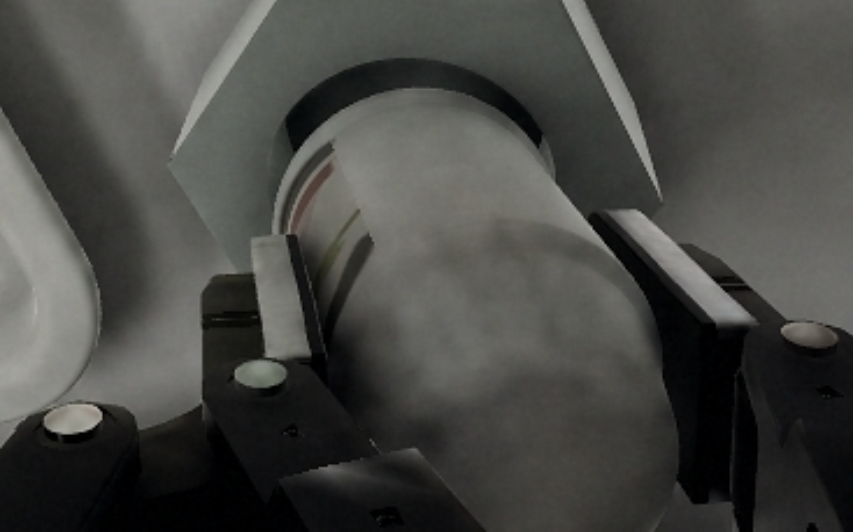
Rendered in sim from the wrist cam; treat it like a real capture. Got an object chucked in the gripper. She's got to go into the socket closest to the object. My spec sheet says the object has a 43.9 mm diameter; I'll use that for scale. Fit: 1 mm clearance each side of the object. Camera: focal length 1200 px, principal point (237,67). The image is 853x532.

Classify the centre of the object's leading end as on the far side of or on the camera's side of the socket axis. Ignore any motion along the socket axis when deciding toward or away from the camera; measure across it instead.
Far side
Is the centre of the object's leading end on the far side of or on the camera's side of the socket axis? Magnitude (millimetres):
Far side, 1.8 mm
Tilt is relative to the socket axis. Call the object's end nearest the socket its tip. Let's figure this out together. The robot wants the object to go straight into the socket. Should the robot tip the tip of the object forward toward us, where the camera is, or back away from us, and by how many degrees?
Forward toward us, 13 degrees.
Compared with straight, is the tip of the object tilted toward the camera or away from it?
The tip is tilted 13° away from the camera.
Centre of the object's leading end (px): (413,222)
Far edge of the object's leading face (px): (412,351)
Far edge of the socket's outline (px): (402,303)
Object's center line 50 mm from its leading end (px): (493,379)
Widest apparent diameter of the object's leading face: 284 px
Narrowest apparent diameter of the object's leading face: 262 px
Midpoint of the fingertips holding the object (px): (440,289)
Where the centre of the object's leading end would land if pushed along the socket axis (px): (414,196)
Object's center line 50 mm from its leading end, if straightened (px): (401,454)
